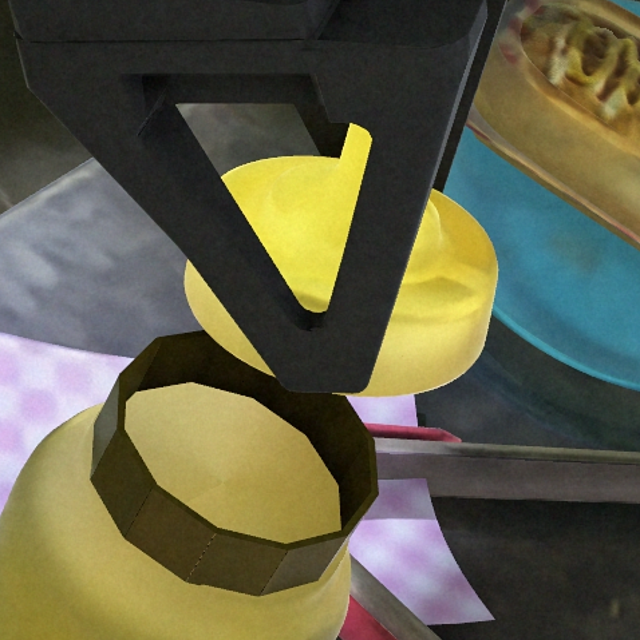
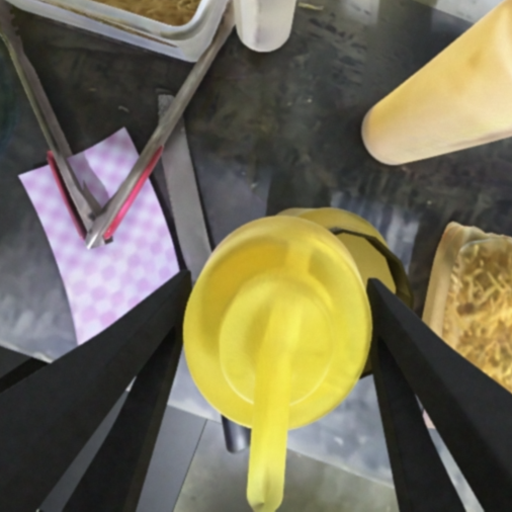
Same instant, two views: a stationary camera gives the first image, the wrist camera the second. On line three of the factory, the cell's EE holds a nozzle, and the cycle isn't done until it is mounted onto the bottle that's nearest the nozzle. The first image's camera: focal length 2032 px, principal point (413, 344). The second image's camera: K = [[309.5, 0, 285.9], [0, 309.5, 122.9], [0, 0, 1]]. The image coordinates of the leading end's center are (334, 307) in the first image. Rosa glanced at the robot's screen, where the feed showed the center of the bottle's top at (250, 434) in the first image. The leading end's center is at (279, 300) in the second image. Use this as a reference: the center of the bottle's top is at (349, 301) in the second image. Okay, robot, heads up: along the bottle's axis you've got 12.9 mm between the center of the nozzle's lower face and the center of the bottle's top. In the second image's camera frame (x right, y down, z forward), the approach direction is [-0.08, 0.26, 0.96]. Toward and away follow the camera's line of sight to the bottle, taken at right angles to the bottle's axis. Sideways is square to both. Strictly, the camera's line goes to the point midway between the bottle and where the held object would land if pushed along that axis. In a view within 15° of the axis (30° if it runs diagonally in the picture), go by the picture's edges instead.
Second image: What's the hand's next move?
Swing the nozzle's rear end 12° to the right and 10° toward the viewer, pivoting on its leading end. Move the nozzle 20 mm to the right and 18 mm away from the viewer. Then slide it straight on.
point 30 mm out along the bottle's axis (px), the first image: (316, 321)
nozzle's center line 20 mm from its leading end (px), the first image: (353, 215)
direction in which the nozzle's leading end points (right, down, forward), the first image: [-0.19, 0.81, 0.56]
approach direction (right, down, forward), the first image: [-0.42, 0.66, 0.62]
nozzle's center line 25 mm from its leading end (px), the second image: (275, 358)
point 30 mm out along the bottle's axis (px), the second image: (378, 333)
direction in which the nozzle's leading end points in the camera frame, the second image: [0.02, 0.00, 1.00]
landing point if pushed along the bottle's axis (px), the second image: (277, 289)
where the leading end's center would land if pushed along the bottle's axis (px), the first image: (307, 354)
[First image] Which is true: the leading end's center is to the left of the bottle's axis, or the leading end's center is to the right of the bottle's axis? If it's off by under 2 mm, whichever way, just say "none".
none
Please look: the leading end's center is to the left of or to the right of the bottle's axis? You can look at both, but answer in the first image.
right
